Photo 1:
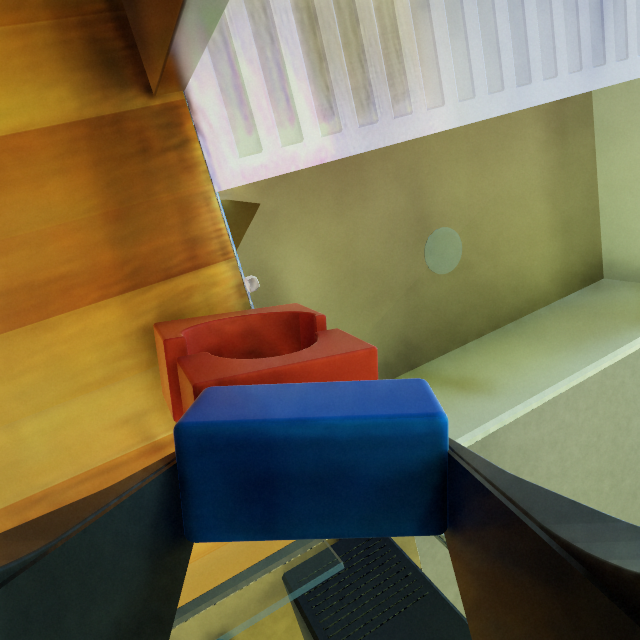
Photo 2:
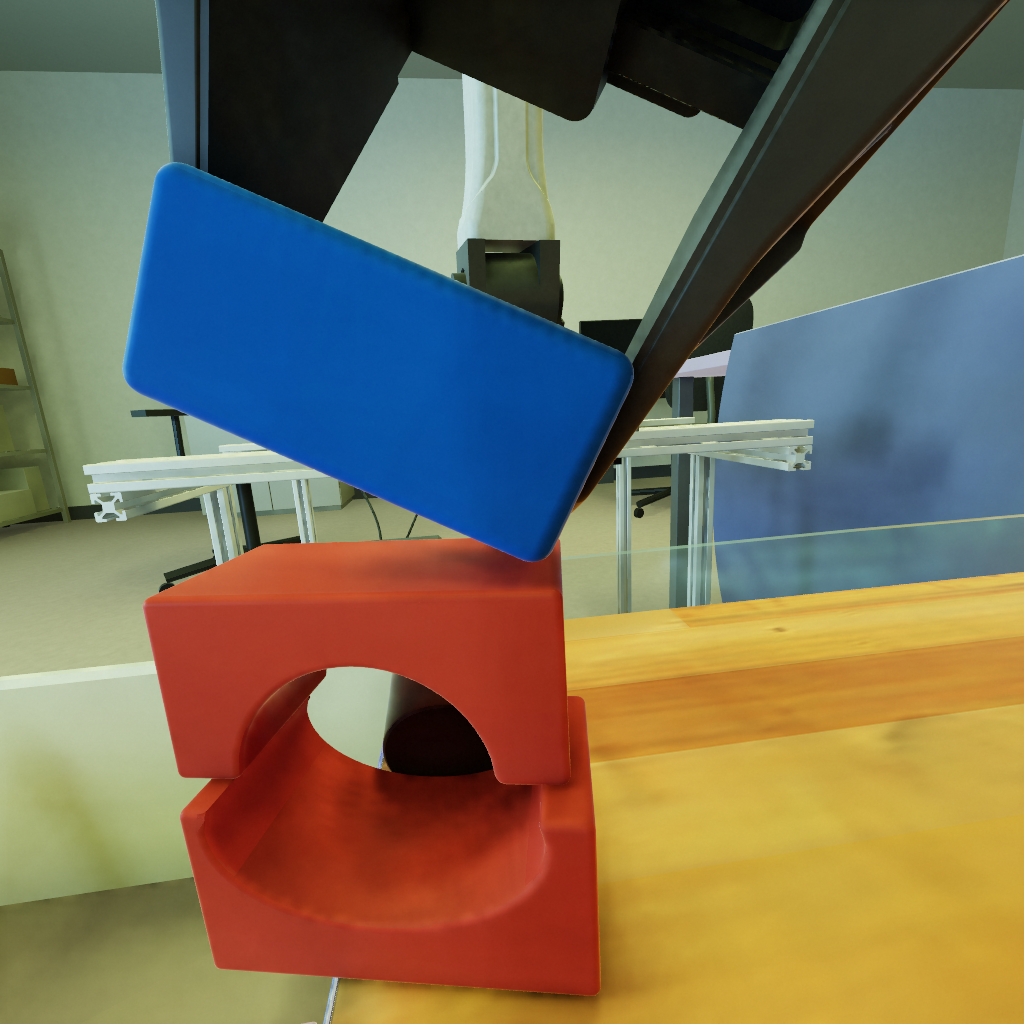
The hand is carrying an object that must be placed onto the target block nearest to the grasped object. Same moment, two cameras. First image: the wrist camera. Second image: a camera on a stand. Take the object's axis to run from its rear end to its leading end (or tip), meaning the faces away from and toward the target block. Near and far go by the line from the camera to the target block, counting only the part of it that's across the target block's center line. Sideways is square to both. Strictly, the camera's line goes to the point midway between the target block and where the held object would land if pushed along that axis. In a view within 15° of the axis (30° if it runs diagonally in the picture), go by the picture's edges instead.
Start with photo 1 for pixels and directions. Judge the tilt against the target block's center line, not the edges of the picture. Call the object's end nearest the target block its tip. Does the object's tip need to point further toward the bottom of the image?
Yes

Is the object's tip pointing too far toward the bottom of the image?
No

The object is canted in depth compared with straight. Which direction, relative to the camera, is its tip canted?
Away from the camera

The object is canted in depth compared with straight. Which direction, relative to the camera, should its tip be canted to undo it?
Toward the camera

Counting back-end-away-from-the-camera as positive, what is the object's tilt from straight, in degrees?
-19 degrees

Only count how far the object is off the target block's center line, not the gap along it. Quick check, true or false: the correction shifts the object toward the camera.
False

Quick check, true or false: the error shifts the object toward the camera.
True

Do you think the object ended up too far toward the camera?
Yes
